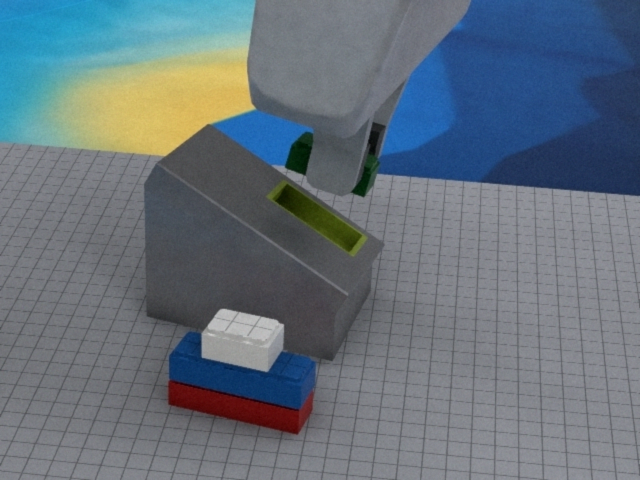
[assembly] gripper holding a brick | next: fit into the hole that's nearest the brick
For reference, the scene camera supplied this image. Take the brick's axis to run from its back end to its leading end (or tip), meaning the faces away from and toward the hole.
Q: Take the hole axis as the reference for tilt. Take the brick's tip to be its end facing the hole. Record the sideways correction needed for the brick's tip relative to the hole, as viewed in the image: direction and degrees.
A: Left, 15°
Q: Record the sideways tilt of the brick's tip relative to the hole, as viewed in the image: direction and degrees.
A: Right, 15°
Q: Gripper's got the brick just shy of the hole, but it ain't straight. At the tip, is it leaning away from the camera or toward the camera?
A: Toward
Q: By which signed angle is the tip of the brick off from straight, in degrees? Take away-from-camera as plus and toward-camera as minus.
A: -2°
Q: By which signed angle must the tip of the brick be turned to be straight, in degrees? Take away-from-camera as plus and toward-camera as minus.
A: +2°
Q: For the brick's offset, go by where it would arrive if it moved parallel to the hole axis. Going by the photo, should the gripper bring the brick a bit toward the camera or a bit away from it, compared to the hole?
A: A bit away from the camera, 1.4 mm.
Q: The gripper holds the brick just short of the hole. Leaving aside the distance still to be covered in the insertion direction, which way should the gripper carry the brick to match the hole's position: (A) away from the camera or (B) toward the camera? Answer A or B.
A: A
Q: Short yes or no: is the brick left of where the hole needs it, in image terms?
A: Yes
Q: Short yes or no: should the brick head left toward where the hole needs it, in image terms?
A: No
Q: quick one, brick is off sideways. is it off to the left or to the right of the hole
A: to the left
